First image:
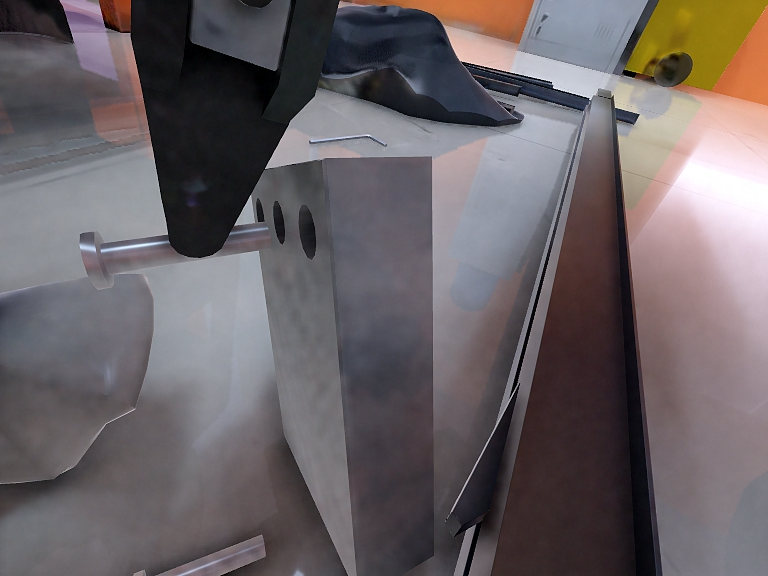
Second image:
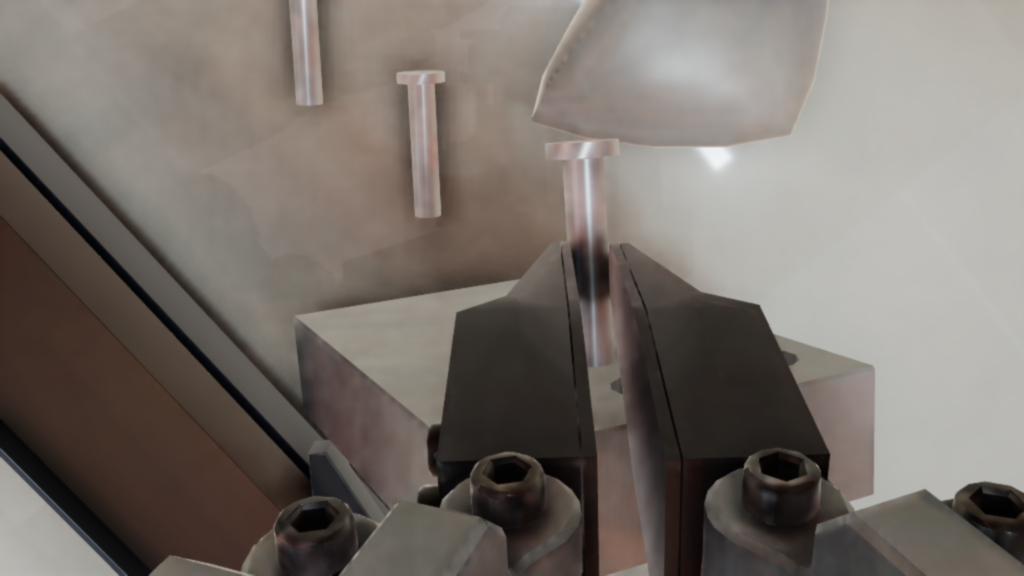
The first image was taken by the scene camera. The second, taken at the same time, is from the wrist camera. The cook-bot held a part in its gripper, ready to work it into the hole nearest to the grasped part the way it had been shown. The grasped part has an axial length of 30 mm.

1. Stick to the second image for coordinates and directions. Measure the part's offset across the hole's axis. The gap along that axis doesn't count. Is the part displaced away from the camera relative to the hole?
No

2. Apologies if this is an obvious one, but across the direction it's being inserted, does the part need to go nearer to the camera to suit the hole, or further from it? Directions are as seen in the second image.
further

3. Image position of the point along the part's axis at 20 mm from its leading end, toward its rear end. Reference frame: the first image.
(156, 251)

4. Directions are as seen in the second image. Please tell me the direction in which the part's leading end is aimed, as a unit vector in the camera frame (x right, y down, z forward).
[0.07, 0.98, 0.17]

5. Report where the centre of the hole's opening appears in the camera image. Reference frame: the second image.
(645, 384)

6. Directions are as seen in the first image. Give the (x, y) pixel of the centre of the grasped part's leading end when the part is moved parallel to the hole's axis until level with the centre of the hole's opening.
(287, 232)

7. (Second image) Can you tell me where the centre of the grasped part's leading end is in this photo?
(594, 362)

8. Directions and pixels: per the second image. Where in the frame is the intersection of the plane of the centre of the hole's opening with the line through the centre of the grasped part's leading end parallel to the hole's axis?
(596, 391)

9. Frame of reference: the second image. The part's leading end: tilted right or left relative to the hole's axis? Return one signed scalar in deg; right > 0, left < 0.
0

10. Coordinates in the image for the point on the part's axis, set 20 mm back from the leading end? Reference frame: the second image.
(586, 216)

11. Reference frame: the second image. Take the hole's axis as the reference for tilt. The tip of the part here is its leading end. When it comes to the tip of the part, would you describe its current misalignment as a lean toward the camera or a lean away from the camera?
Toward

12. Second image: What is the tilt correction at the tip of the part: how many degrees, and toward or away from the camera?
3° away from the camera

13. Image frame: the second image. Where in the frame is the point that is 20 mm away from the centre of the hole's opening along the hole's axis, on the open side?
(639, 243)

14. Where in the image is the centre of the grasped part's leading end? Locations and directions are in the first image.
(267, 235)

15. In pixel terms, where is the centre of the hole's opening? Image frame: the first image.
(278, 222)

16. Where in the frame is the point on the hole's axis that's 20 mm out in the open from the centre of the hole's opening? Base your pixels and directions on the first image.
(179, 232)

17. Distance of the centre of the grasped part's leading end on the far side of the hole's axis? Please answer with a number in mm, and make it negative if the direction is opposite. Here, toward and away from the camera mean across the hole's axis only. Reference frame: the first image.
-6.8

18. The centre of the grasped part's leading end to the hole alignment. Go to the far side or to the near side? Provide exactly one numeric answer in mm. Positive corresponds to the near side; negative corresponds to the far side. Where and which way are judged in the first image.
-6.8

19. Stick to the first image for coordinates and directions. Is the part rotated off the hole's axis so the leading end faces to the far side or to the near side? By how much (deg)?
1° to the near side
